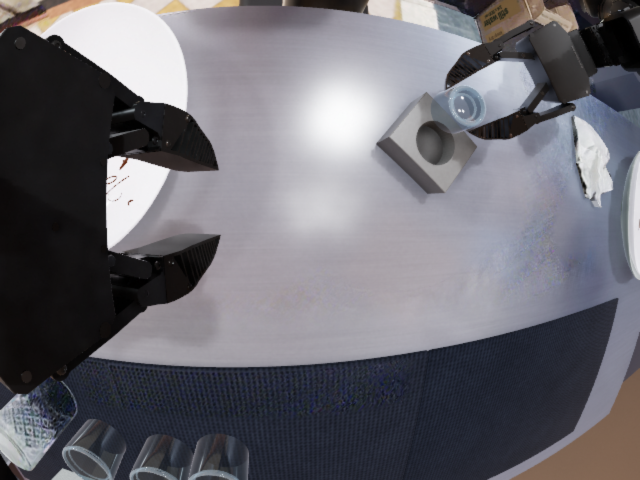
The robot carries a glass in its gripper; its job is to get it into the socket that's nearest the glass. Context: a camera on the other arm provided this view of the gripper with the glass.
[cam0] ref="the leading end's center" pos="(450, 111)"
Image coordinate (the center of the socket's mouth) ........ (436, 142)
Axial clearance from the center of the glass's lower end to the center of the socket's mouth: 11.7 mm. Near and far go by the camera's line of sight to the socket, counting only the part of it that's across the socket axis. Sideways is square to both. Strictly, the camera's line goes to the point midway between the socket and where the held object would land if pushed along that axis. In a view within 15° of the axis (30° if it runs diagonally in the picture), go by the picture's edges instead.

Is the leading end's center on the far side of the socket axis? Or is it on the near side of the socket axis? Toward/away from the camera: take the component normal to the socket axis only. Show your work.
Leading end at (450, 111), socket at (436, 142)
Gap along the axis ≈ 11.7 mm
Pushed straight in, it lands at (445, 114)
Its miss has a component of 19.9 px to the far side
Scale that way ≈ 0.69 px/mm
Offset = 19.9 / 0.69 = 28.8 mm
Answer: Far side

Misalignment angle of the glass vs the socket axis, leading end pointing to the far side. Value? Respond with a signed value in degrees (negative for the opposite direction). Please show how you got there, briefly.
Leading end at (450, 111)
30 mm back along its center line: (462, 107)
If it were straight, that would be at (465, 104)
The difference has a component of 3.5 px to the near side
At about 0.69 px/mm, that's 3.5 / 0.69 = 5.1 mm
Its tail end leans asin(5.1 / 30) = 10° that way, so its leading end points to the far side
Answer: +10
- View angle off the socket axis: 33°
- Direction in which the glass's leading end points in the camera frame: [-0.02, -0.23, 0.97]
